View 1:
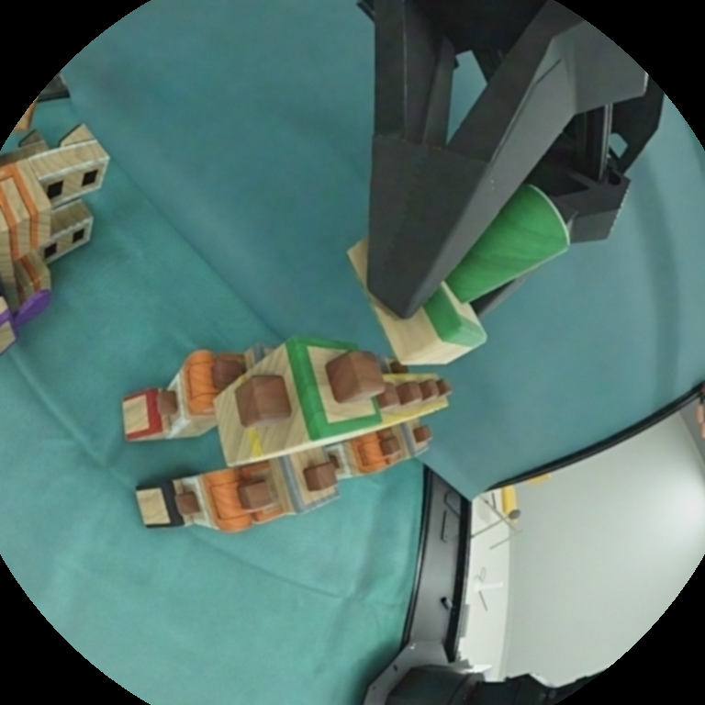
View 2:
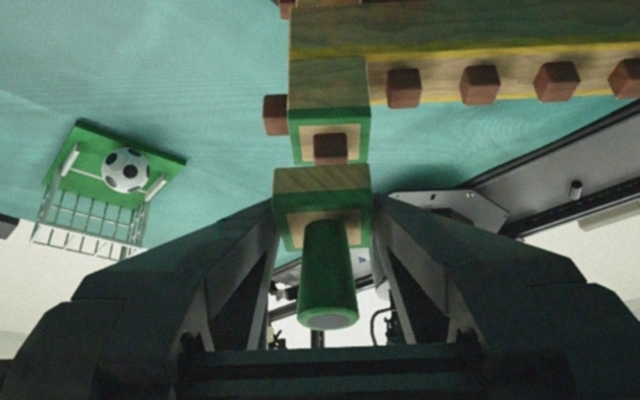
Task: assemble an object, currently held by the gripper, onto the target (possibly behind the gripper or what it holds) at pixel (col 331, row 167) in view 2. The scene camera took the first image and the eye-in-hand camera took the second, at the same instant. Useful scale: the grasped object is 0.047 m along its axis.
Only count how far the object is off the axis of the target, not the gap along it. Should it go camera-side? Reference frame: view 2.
No.

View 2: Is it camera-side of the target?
Yes.

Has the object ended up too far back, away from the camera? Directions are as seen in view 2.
No

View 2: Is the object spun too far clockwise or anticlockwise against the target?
anticlockwise

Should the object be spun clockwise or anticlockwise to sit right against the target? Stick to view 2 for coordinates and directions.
clockwise

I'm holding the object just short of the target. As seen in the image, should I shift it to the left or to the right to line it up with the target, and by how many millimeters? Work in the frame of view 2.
To the right, 3 mm

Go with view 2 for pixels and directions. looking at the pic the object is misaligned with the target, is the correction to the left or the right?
to the right

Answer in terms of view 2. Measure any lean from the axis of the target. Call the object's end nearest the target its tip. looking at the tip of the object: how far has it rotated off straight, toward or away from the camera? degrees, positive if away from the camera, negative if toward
+3.3°

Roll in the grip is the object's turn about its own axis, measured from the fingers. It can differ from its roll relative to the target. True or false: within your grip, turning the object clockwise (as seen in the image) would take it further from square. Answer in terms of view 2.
False

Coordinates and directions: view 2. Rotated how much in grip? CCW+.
+2.0°
